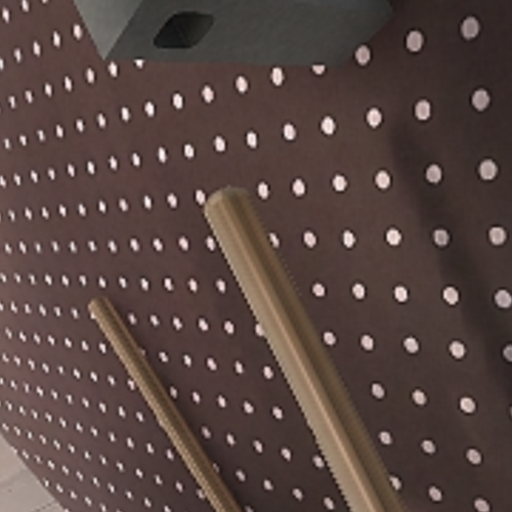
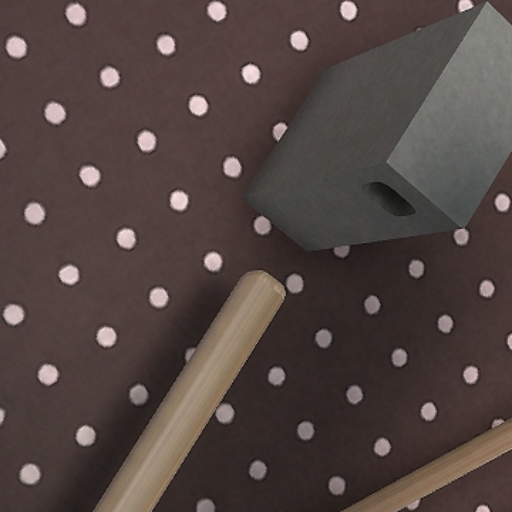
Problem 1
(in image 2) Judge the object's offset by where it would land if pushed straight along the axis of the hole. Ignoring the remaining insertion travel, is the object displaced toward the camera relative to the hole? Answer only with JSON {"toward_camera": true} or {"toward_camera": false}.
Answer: {"toward_camera": true}
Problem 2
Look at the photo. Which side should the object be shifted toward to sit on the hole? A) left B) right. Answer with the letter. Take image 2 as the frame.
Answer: B
